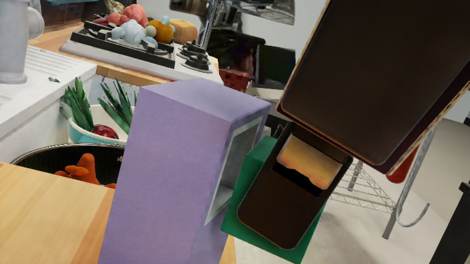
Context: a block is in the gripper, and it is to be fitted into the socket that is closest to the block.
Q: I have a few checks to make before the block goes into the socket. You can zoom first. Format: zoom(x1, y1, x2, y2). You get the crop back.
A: zoom(150, 70, 320, 240)
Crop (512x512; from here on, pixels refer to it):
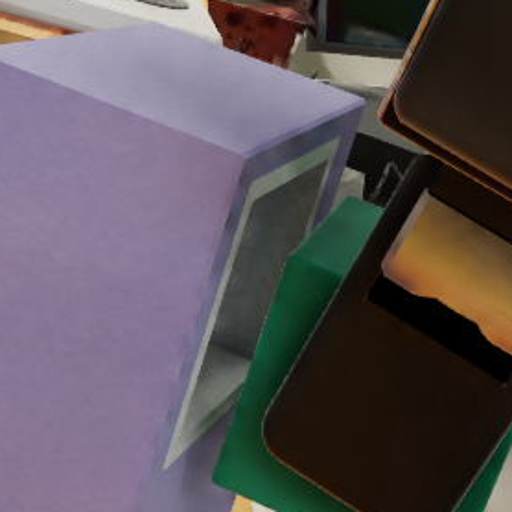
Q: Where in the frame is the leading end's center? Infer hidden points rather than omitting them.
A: (281, 329)
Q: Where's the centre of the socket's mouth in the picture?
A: (257, 292)
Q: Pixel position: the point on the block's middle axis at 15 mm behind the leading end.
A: (397, 378)
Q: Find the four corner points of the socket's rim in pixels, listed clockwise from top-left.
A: (252, 201), (329, 158), (261, 364), (177, 443)
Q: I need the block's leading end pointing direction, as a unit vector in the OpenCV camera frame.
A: [-0.91, -0.37, 0.19]
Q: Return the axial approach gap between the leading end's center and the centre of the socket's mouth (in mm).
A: 4.2
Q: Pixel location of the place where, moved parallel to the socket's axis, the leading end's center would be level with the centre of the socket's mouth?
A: (249, 316)
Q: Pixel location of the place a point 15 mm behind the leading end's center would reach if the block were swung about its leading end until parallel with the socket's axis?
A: (397, 378)
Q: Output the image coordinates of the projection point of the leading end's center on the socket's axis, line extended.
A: (289, 305)
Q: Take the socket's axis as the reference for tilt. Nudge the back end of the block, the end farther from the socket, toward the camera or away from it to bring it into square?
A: Toward the camera
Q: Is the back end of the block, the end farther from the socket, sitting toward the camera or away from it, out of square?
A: Away from it
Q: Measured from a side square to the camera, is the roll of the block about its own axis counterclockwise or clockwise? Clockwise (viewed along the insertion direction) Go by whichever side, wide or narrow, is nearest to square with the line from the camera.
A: counterclockwise
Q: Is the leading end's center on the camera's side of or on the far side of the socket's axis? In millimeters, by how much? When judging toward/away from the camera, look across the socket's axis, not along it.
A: 1.1 mm to the far side
